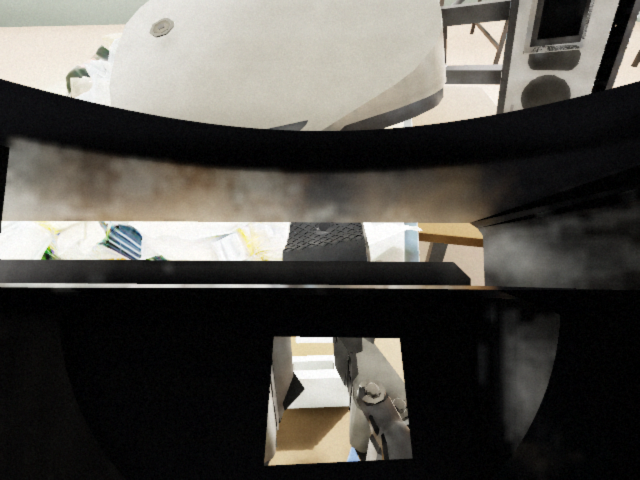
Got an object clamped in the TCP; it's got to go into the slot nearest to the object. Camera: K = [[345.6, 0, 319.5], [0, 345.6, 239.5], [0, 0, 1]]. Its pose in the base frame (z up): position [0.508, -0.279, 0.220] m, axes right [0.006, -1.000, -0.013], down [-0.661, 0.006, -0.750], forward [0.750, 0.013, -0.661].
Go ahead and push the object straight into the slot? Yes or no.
No. Swing the object's top 14.2° toward the camera, pivoting on its lower end. Move the object 1.6 mm left and 5.0 mm away from the camera. Then push it straight in.

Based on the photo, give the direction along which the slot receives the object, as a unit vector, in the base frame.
[0.00, 0.00, -1.00]

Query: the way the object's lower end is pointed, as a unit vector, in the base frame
[-0.25, 0.01, -0.97]

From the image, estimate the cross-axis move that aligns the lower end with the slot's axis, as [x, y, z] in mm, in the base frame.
[4.9, 1.9, 0.0]

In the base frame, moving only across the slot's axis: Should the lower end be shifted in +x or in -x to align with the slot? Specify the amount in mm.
+x, 4.9 mm

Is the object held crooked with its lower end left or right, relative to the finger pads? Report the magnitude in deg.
Can't tell exactly from this view: somewhere between 7.0° left and 31.0° right. A closer look or another angle would help.
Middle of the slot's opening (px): [313, 365]
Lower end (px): [315, 341]
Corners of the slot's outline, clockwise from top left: [293, 361], [333, 360], [334, 369], [292, 370]
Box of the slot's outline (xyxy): [292, 360, 334, 370]
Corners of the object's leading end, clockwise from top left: [295, 340], [335, 340], [335, 342], [295, 343]
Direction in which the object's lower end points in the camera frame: [0.01, 0.89, 0.46]
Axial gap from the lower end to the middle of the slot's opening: 31.8 mm
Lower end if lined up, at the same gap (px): [311, 333]
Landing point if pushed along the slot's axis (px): [316, 373]
